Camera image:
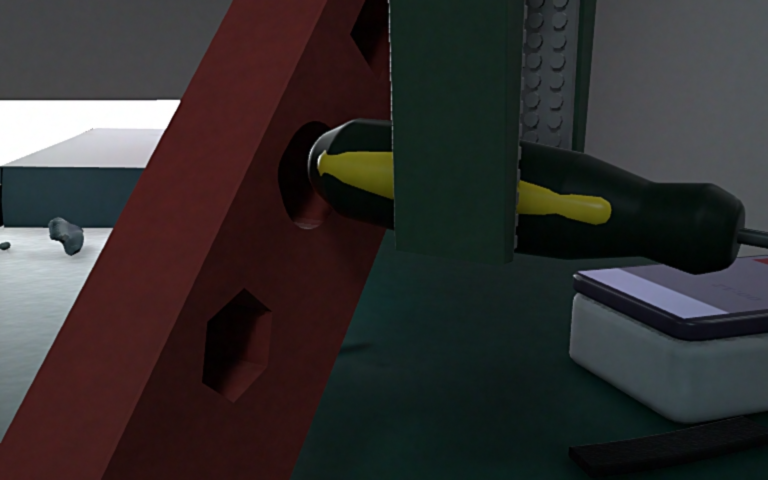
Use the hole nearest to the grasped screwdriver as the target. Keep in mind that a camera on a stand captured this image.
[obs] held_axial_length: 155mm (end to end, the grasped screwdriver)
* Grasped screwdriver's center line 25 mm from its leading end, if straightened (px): (415, 172)
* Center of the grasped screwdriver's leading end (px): (321, 162)
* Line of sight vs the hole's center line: 56°
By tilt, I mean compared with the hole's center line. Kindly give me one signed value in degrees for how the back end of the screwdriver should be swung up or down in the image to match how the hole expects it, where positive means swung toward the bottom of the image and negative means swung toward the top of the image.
-3°
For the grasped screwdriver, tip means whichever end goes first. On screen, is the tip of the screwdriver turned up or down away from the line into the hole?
up
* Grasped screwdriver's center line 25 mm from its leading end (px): (411, 178)
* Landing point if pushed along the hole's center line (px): (313, 161)
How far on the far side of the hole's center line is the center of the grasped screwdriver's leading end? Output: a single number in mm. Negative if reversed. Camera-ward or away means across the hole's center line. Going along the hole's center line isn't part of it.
-0.6
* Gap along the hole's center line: 2.4 mm
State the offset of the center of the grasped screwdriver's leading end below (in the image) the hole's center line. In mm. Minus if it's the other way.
-3.2
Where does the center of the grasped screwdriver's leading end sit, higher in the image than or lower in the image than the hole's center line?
Higher
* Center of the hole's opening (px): (313, 175)
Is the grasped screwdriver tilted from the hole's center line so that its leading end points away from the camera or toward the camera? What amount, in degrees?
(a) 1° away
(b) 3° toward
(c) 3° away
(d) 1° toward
c
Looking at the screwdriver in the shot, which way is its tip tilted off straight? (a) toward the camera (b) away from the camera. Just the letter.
b
